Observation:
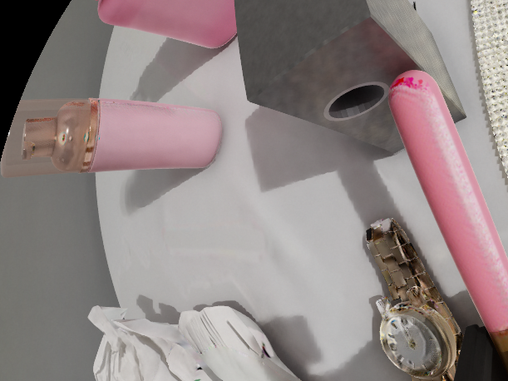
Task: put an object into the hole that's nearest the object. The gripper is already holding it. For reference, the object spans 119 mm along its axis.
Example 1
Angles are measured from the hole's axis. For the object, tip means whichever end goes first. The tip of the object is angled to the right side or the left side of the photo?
It is angled to the left side.
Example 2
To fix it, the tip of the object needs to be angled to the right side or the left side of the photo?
It needs to be angled to the right side.
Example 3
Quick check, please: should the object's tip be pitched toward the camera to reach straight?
No
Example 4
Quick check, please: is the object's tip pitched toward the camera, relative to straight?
Yes
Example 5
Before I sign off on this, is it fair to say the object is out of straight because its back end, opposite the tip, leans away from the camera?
Yes
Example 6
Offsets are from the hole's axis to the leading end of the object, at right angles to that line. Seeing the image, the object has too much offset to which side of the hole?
The right
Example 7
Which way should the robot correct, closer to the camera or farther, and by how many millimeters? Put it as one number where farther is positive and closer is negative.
+6.7 mm
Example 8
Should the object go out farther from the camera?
Yes
